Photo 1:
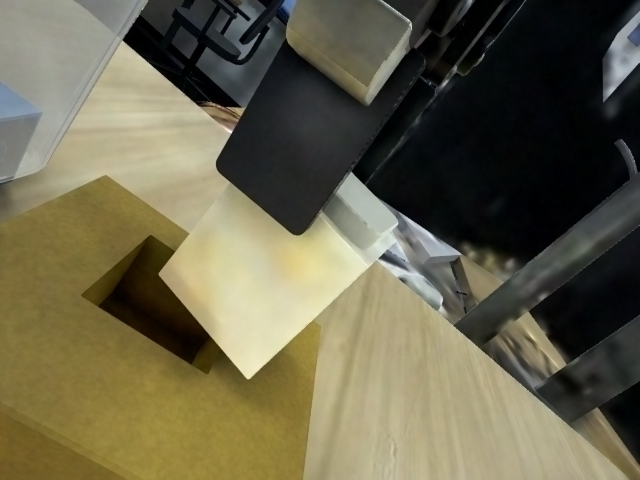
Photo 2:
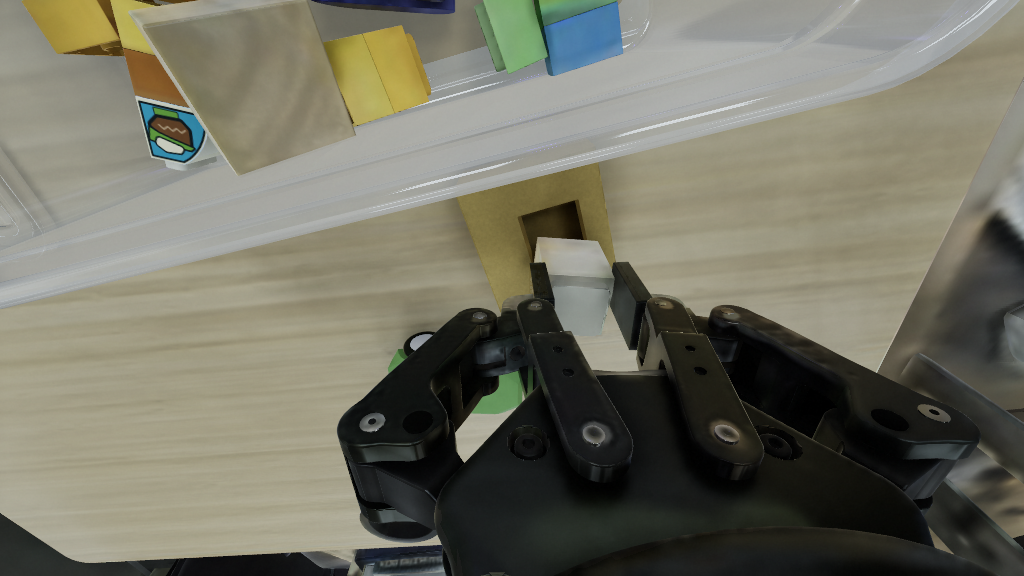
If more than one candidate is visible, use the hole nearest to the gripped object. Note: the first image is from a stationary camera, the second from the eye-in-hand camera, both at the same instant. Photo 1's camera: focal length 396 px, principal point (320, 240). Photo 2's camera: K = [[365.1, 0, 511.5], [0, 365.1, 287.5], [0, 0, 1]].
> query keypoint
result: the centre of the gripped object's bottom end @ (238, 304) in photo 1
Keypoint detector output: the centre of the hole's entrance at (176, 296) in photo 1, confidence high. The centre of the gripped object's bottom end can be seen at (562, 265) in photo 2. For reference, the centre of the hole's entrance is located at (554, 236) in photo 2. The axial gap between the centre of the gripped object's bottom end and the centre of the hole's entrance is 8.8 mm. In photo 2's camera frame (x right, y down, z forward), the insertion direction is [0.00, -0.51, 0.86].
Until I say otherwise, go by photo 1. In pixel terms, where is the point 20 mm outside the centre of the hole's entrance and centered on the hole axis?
(216, 244)

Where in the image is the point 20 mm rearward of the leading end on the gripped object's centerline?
(286, 254)

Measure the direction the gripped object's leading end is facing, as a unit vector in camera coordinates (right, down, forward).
[-0.65, 0.68, 0.35]

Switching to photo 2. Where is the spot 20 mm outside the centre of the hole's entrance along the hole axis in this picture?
(558, 251)

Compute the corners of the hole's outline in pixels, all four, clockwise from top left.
(517, 216), (578, 199), (590, 254), (533, 269)

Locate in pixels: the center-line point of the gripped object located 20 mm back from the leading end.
(568, 285)

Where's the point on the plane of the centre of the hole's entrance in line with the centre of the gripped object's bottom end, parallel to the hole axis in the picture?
(561, 258)

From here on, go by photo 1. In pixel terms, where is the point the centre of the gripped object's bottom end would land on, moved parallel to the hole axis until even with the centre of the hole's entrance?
(220, 325)

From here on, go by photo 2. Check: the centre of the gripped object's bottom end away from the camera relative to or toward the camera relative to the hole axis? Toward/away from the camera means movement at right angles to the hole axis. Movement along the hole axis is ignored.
Away

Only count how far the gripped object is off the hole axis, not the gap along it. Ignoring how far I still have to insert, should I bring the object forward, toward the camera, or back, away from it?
I should bring it forward.

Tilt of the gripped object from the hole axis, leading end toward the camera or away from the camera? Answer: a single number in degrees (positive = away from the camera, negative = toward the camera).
-2

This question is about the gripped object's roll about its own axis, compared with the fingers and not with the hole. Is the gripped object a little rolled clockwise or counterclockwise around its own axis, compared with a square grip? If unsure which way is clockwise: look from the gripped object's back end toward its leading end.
Clockwise

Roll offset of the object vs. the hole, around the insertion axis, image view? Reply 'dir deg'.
cw 22

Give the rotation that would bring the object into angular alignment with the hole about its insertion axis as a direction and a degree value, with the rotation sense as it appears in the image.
anticlockwise 22 deg
